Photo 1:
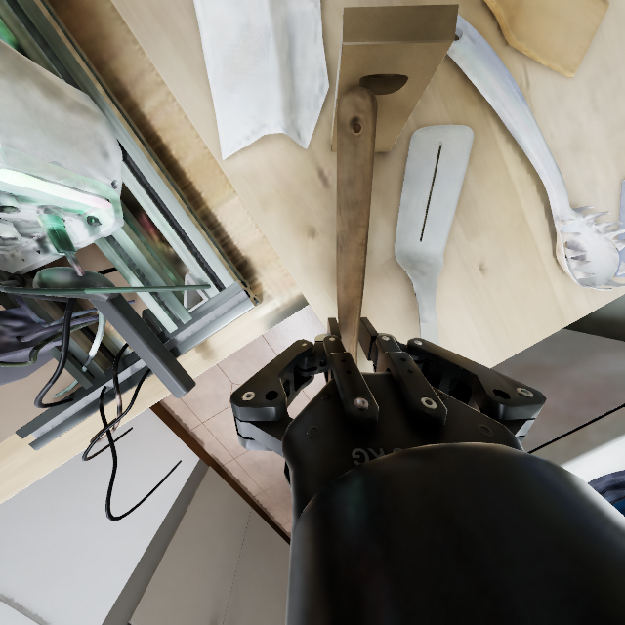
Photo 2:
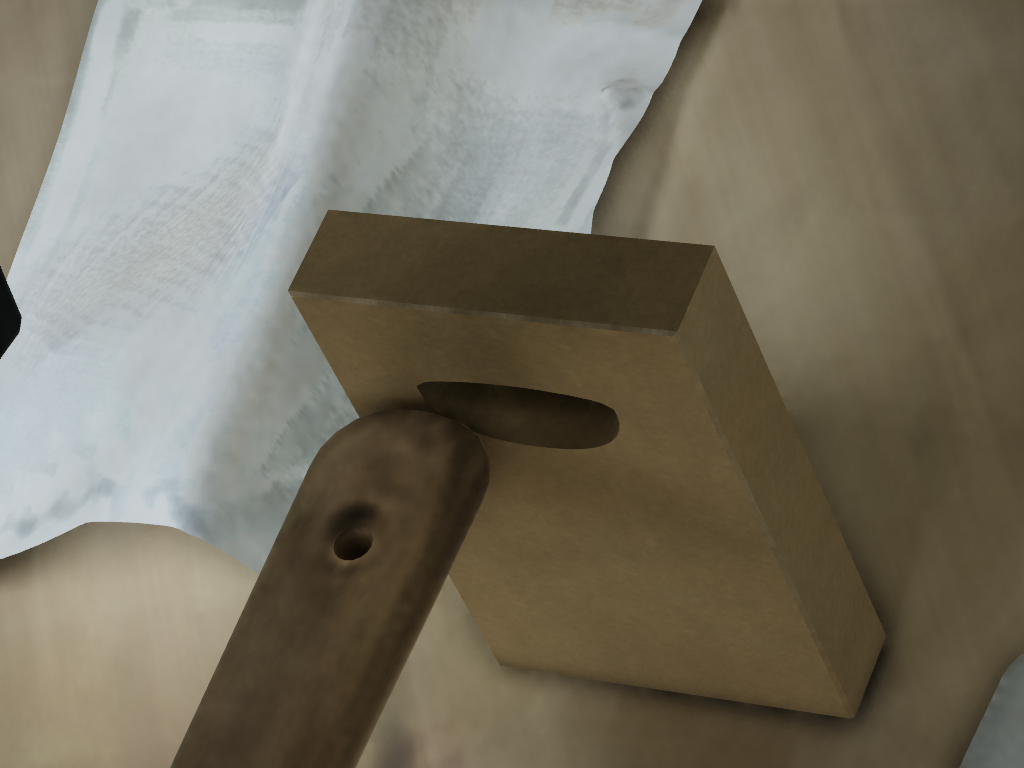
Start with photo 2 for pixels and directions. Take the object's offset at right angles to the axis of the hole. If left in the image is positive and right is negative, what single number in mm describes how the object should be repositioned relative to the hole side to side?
-11.6 mm
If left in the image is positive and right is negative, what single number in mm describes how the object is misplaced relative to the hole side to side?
+11.6 mm
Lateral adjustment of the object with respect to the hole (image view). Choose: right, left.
Right
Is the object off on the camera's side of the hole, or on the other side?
the other side
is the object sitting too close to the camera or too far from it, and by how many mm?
too far from the camera, 11.4 mm
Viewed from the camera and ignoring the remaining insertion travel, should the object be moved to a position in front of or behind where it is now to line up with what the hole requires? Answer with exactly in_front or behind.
in_front
